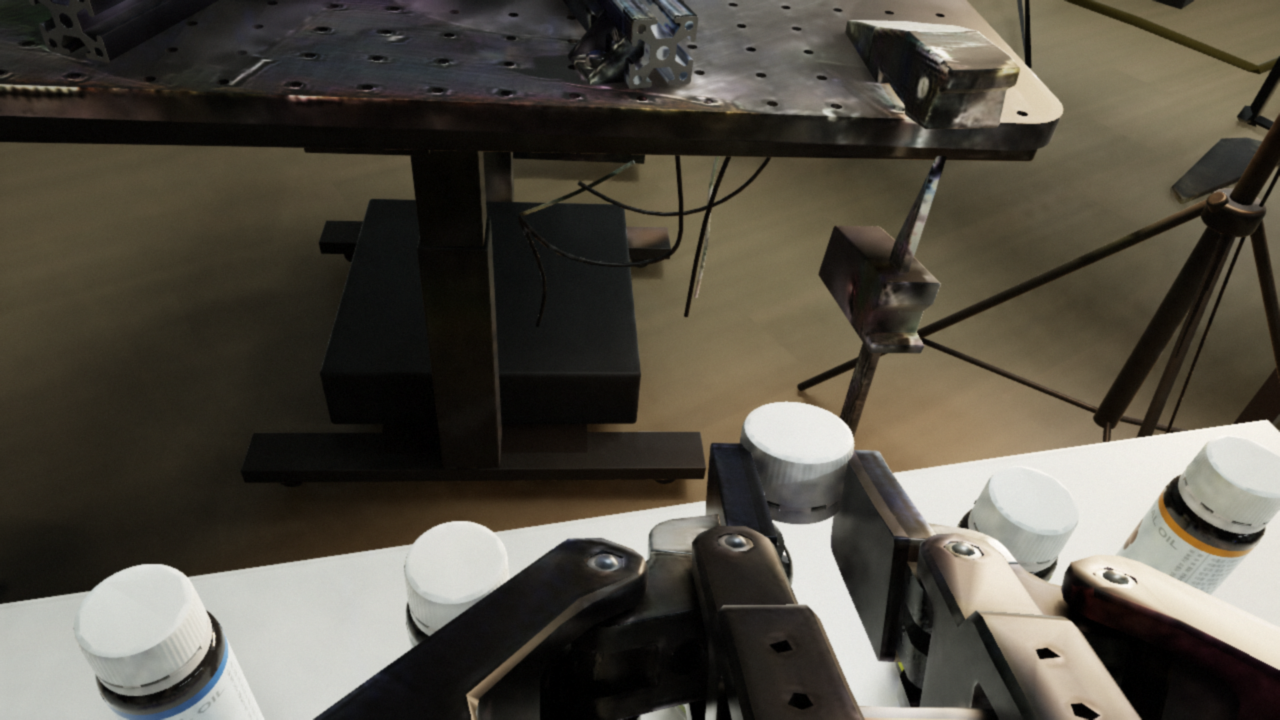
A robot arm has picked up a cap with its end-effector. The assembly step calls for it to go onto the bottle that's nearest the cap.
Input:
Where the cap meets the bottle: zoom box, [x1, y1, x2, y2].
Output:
[590, 310, 1000, 720]
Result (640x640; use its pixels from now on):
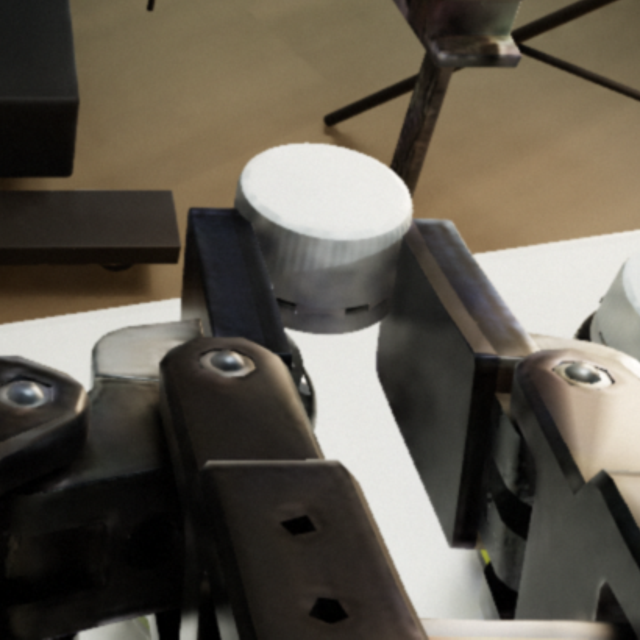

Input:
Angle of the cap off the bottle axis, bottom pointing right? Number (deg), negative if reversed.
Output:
+4.9

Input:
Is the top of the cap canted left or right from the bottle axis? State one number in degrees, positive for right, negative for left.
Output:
-4.9

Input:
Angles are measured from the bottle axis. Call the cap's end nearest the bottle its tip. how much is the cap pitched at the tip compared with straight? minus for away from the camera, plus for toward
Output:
+11.4°

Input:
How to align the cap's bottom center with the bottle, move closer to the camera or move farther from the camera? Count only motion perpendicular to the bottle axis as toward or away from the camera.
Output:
Farther

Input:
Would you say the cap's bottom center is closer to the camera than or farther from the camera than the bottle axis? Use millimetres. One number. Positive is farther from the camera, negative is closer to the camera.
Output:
-9
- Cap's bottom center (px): (310, 279)
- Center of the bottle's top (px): (248, 359)
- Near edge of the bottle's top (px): (235, 404)
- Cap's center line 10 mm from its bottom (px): (321, 213)
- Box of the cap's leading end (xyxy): [224, 228, 396, 335]
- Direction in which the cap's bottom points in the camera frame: [-0.05, 0.86, 0.50]
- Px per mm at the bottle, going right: 7.0
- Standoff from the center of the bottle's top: 31 mm
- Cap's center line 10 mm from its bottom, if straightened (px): (325, 225)
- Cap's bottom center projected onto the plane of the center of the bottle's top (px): (269, 419)
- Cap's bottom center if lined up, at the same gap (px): (284, 218)
